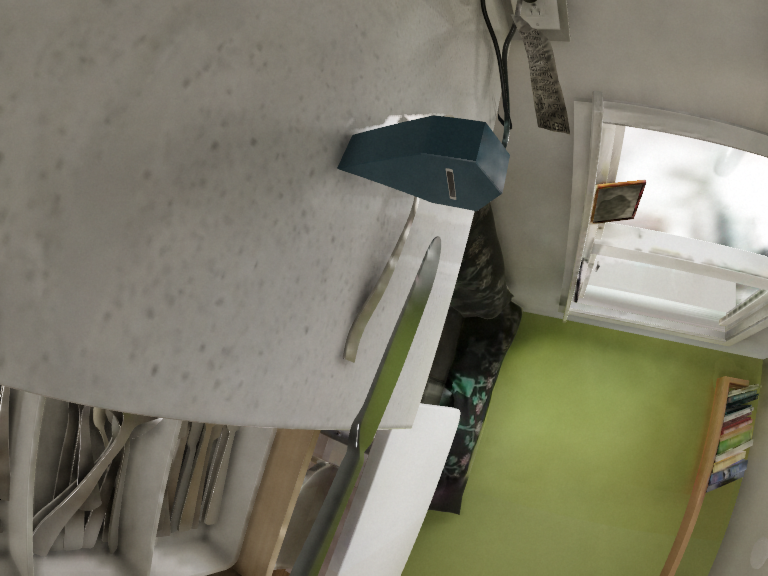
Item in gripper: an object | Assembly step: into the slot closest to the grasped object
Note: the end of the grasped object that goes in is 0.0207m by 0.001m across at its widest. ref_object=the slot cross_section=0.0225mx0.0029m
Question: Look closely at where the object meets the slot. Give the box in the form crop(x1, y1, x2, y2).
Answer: crop(280, 100, 590, 410)
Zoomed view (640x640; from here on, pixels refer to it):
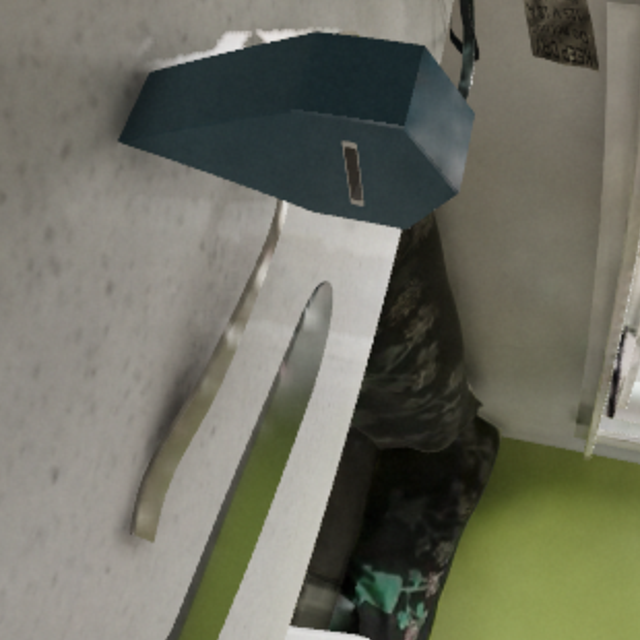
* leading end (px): (331, 292)
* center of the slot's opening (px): (353, 175)
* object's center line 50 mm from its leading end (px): (262, 472)
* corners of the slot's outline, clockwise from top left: (343, 146), (356, 148), (362, 201), (351, 199)
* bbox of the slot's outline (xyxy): [343, 146, 362, 201]
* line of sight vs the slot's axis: 58°
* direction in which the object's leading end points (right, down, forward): [0.34, -0.73, 0.59]
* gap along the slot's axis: 29.6 mm
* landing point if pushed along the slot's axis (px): (362, 183)
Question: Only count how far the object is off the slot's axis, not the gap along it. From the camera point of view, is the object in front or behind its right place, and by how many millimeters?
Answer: Behind, 2.3 mm
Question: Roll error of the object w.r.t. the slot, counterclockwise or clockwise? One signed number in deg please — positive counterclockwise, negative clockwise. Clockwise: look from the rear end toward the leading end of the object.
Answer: 3
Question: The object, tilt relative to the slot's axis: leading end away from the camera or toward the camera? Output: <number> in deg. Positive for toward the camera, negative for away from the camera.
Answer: -24
